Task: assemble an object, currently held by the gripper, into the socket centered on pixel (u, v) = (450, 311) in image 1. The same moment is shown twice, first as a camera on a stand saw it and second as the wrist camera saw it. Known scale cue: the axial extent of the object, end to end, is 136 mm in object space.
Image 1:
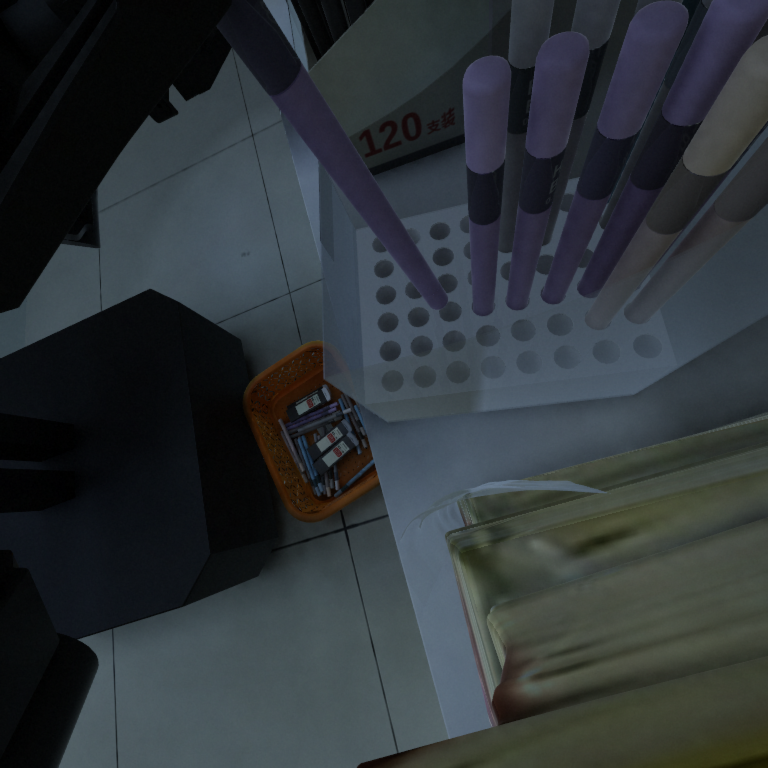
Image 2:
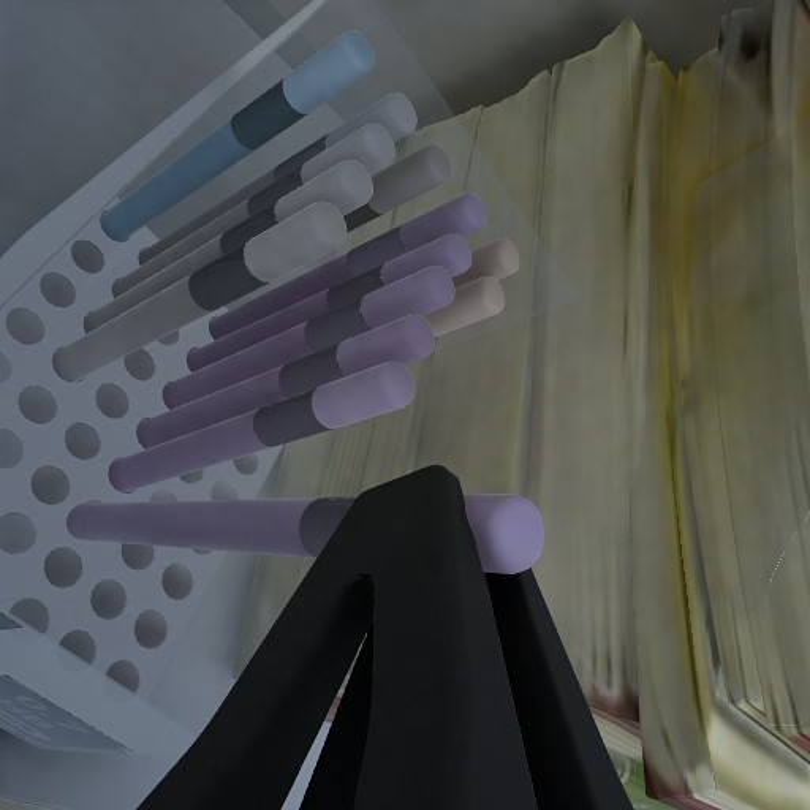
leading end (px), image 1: (439, 301)
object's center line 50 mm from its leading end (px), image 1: (389, 229)
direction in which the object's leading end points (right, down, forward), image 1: [0.44, 0.25, 0.86]
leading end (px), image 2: (82, 521)
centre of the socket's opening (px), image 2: (96, 518)
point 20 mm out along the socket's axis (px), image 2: (141, 506)
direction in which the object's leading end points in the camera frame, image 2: [-0.65, 0.10, 0.75]
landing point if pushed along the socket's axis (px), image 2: (75, 523)
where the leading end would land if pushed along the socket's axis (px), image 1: (440, 305)

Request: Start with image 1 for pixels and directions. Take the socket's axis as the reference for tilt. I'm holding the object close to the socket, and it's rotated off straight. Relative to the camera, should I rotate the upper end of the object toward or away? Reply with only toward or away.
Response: toward

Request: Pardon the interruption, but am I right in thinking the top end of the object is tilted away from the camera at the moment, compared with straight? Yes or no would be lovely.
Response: Yes

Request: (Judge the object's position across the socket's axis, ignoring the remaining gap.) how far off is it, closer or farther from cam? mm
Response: farther, 3.8 mm

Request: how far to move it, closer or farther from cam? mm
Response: closer, 3.8 mm

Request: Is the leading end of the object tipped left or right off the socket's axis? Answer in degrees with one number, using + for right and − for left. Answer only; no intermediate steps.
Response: 11

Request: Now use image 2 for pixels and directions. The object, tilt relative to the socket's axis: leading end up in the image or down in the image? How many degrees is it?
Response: up, 6 deg

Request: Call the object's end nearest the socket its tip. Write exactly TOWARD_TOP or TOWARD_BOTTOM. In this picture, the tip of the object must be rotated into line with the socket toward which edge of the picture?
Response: TOWARD_BOTTOM
